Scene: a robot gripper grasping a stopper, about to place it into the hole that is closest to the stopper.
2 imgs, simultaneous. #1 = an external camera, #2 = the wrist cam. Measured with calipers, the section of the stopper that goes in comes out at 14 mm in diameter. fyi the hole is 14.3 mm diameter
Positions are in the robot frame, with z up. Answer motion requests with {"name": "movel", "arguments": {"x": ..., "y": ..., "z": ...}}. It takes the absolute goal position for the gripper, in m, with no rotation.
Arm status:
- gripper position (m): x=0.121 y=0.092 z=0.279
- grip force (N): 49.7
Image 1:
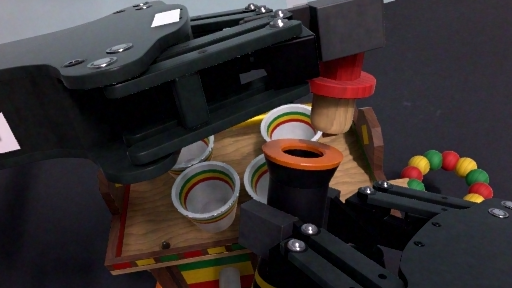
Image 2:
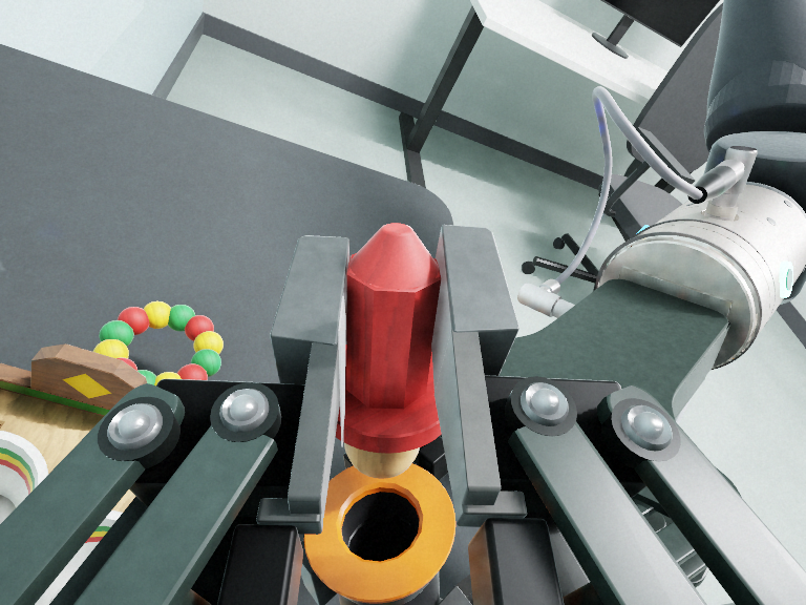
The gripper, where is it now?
x=0.121 y=0.092 z=0.279
